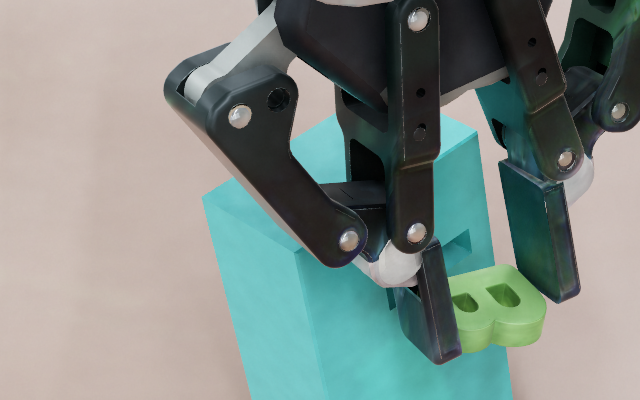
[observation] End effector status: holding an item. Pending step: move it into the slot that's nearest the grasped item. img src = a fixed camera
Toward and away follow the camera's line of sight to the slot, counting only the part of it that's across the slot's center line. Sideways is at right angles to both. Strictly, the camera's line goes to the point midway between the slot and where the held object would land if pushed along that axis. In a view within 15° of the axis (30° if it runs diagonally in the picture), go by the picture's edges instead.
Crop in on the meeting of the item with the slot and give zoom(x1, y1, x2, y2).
zoom(340, 140, 590, 390)
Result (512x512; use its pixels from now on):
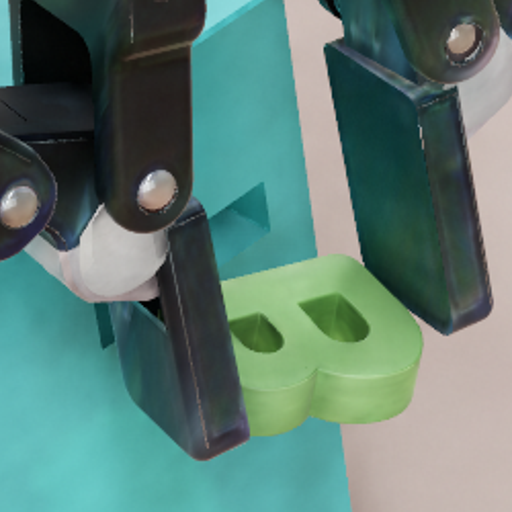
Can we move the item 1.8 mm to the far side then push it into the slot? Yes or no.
No. Swing the item's rear end 14.5 degrees toward the top of the picture and 4.6 degrees to the far side, pivoting on its leading end. Turn it 12.8 degrees counterclockwise, as seen from its rear end. Then make that move, and push it straight in.
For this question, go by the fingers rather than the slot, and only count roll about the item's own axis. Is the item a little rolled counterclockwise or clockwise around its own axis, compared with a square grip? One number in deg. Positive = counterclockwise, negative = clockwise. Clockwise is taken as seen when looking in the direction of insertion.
-13.3
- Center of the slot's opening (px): (183, 264)
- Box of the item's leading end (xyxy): [146, 249, 345, 345]
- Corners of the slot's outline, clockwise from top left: (93, 299), (263, 180), (270, 231), (102, 350)
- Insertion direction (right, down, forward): [-0.65, -0.37, 0.67]
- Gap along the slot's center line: 13.2 mm
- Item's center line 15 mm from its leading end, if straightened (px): (326, 342)
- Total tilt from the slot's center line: 15.2 degrees
